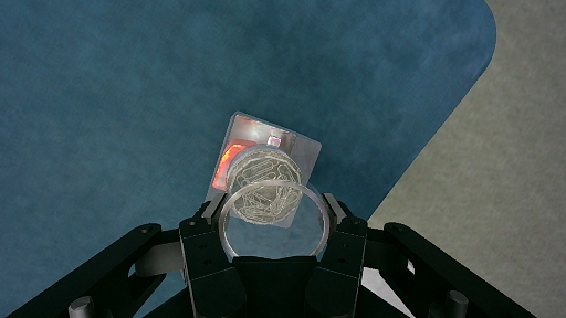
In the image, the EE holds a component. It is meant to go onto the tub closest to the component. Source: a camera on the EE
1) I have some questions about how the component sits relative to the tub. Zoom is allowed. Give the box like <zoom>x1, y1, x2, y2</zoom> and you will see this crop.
<zoom>180, 130, 340, 290</zoom>
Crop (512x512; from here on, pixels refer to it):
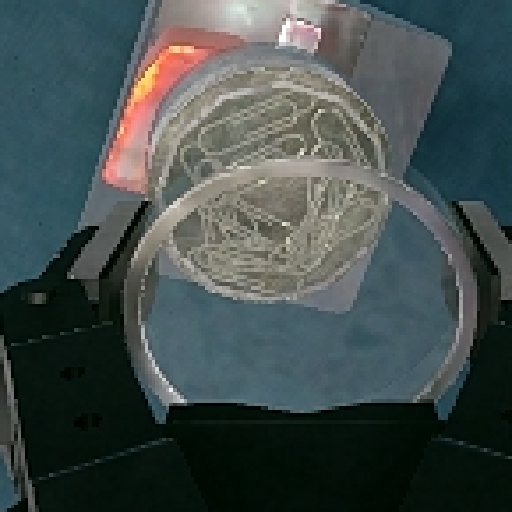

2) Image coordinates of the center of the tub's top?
(276,195)

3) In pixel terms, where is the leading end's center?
(301,279)

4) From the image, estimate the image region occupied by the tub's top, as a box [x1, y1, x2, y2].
[157, 81, 389, 301]

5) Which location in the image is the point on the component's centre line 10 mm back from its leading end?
(301,313)

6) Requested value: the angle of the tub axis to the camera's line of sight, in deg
23

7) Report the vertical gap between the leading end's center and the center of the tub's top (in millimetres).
36

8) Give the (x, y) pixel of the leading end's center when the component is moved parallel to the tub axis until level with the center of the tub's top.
(277,207)

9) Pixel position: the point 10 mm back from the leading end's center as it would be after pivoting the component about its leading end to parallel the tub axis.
(310,307)

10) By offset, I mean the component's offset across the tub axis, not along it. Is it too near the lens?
No

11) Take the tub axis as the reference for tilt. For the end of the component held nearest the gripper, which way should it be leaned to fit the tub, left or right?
right

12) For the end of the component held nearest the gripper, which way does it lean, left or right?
left

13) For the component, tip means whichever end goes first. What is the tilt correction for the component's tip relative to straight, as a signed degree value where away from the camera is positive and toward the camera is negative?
+4°

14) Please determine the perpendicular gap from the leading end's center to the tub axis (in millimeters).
3
